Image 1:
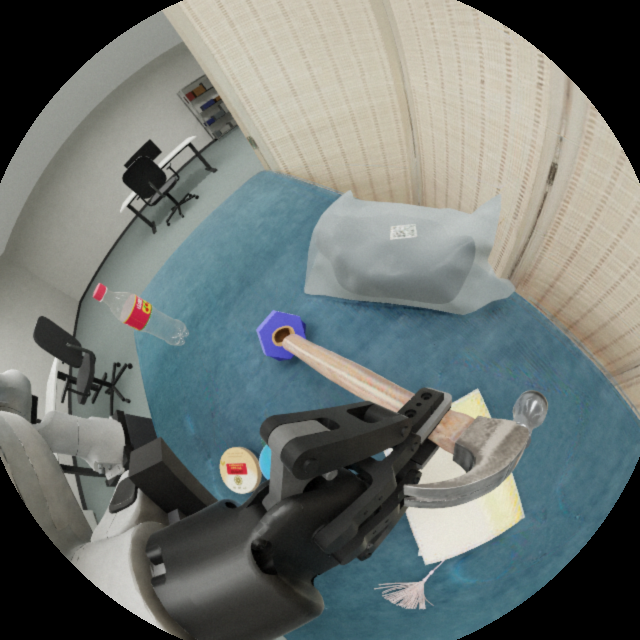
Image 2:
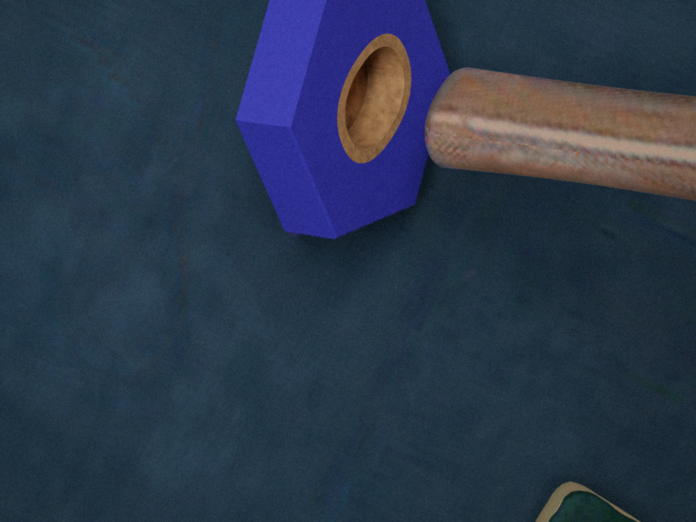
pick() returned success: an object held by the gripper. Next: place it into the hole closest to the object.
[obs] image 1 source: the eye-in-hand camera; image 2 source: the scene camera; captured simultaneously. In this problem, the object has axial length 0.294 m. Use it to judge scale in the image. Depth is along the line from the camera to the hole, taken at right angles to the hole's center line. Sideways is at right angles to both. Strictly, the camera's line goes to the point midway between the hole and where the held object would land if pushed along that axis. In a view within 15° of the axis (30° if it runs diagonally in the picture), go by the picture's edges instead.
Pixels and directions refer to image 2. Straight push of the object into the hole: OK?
Not yet. Move the object 2 mm toward the top of the picture and 6 mm nearer to the camera. Then guide it straight in.
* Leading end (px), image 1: [291, 341]
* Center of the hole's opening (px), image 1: [283, 336]
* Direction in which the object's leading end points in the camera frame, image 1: [-0.47, -0.14, 0.87]
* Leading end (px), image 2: [448, 116]
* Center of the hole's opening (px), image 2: [375, 98]
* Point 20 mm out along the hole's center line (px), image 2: [442, 106]
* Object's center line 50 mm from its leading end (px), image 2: [628, 140]
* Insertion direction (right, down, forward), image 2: [-0.83, -0.14, 0.54]
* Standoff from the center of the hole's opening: 19 mm
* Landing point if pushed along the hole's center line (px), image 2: [386, 108]
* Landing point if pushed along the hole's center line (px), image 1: [286, 339]
